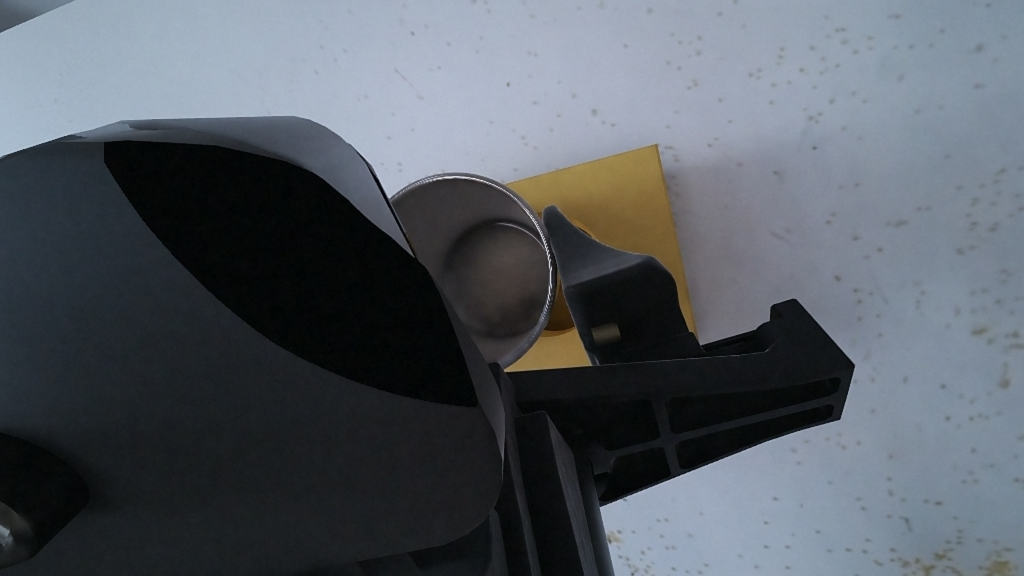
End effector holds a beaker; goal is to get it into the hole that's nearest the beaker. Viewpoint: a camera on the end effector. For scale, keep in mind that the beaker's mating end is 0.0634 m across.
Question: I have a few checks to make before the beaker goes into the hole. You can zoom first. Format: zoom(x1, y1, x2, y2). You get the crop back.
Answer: zoom(370, 150, 750, 530)
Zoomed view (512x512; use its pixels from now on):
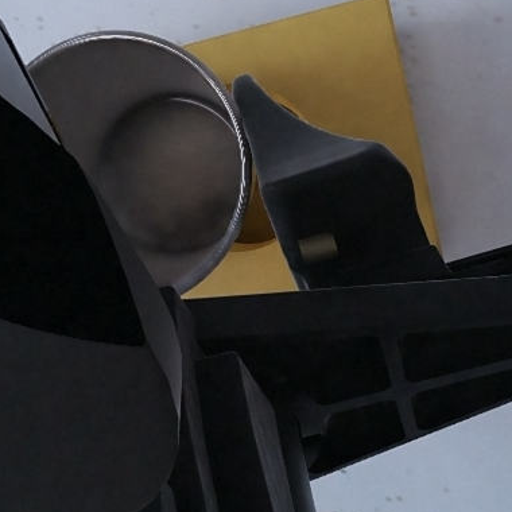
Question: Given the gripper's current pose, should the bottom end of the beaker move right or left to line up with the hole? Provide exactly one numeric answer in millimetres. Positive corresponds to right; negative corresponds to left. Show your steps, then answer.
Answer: Leading end at (175, 173), hole at (233, 167)
Gap along the axis ≈ 2.6 mm
Pushed straight in, it lands at (177, 173)
Its miss has a component of 56.5 px left
Scale that way ≈ 2.53 px/mm
Offset = 56.5 / 2.53 = 22.3 mm
Answer: 22.3
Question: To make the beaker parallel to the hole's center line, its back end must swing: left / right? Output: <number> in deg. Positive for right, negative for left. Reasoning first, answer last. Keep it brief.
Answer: Leading end at (175, 173)
50 mm back along its center line: (141, 172)
If it were straight, that would be at (130, 168)
The difference has a component of 10.7 px right
At about 3.17 px/mm, that's 10.7 / 3.17 = 3.4 mm
Its back end leans asin(3.4 / 50) = 4° that way, so its leading end points left
Answer: -4
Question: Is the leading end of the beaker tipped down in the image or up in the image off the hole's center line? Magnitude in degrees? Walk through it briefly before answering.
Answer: Leading end at (175, 173)
50 mm back along its center line: (141, 172)
If it were straight, that would be at (130, 168)
The difference has a component of 3.6 px down in the image
At about 3.35 px/mm, that's 3.6 / 3.35 = 1.1 mm
Its back end leans asin(1.1 / 50) = 1° that way, so its leading end points up in the image
Answer: 1° up
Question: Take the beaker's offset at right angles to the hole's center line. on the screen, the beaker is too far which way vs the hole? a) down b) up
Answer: a
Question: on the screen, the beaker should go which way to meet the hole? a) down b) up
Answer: b
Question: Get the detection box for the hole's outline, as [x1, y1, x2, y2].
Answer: [153, 83, 319, 251]
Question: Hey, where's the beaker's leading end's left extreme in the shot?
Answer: (100, 173)
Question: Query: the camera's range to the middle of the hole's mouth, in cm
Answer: 21.4 cm
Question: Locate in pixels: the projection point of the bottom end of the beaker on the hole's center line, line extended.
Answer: (232, 167)
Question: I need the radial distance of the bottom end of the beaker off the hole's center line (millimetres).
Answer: 22.4
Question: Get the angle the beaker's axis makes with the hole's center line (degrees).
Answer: 4
